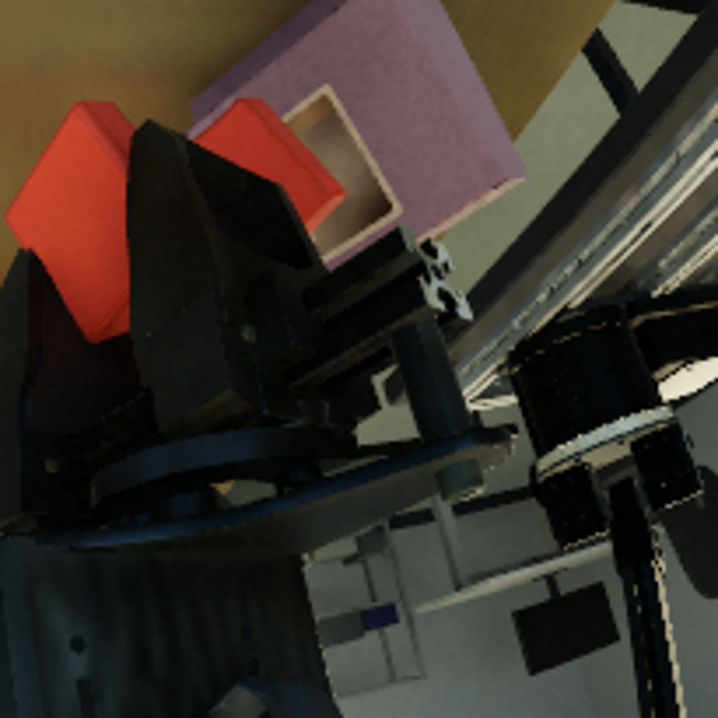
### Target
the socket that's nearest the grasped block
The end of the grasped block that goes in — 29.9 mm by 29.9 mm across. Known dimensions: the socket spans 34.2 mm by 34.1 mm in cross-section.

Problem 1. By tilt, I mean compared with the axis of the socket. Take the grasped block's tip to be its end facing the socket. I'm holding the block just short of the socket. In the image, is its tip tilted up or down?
Up
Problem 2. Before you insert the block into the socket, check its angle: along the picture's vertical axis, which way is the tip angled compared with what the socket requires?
Up
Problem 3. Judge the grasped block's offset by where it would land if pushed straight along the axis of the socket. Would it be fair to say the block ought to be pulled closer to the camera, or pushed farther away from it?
pushed
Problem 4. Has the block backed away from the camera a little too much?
No
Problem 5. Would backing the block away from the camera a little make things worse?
No
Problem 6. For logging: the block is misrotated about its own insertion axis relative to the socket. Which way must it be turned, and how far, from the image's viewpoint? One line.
clockwise 12 degrees
